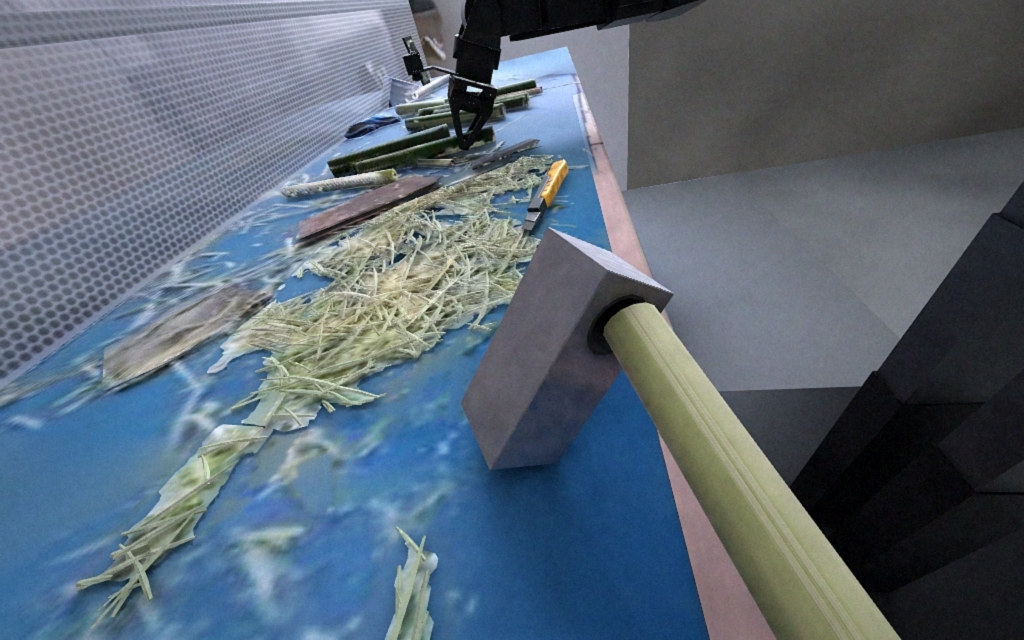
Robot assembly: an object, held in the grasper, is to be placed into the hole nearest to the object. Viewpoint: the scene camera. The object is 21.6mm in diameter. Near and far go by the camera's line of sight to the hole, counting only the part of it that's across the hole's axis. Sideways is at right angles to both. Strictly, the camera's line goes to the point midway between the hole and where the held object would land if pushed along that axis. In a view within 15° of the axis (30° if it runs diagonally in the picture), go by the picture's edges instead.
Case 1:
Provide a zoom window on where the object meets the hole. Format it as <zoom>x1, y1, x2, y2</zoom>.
<zoom>490, 150, 870, 530</zoom>
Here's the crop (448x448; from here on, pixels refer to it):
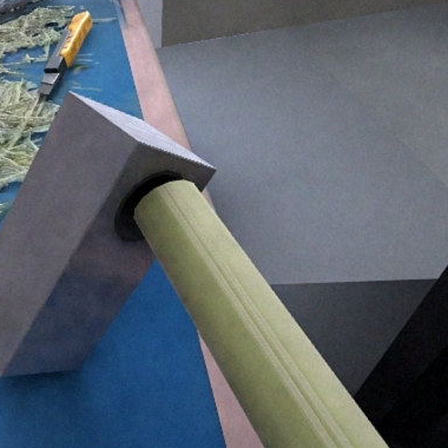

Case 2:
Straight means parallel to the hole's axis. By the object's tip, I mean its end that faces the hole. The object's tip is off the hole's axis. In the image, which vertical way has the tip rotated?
Up

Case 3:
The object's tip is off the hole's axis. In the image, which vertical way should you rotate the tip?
Down

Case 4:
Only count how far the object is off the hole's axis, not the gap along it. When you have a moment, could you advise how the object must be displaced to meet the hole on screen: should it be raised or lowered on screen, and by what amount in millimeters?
Lowered, 3.9 mm

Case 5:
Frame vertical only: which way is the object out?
Toward the top
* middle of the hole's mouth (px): x=150, y=207
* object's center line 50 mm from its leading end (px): x=261, y=353
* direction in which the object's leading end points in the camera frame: [-0.27, -0.73, 0.64]
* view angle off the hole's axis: 55°
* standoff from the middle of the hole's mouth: 3.2 mm
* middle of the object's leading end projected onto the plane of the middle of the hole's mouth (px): x=158, y=198
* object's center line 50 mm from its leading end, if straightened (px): x=305, y=321
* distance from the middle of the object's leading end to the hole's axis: 3.9 mm
